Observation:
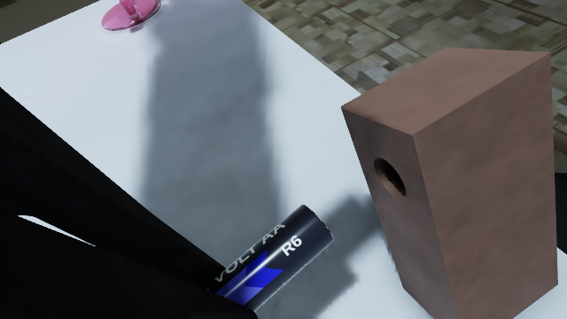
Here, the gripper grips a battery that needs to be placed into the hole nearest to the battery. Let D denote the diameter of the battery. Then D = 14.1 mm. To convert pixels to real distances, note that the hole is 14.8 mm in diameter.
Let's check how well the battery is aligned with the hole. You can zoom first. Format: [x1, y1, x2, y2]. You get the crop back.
[190, 39, 470, 319]
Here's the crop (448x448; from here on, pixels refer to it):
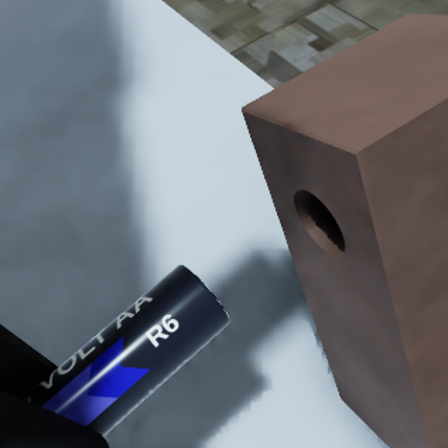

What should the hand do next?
Tilt the battery's rear end 9 deg up in the image, pivoting on its leading end. Then push it straight in.

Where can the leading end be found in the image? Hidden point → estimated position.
(206, 291)

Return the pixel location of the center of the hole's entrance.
(318, 223)

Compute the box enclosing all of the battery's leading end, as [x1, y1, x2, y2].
[181, 262, 232, 321]

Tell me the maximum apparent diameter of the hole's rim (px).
79

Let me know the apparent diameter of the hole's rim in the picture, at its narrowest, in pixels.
30

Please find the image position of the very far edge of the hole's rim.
(306, 230)

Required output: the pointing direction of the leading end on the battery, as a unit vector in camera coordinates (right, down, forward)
[0.76, -0.62, 0.18]

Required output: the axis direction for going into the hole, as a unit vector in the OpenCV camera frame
[0.86, -0.49, 0.16]

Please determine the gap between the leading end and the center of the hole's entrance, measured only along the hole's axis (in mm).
25.7

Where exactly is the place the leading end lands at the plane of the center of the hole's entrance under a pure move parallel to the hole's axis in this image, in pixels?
(317, 222)

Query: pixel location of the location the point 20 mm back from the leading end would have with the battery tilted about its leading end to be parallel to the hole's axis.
(112, 349)

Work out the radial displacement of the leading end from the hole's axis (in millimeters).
0.3
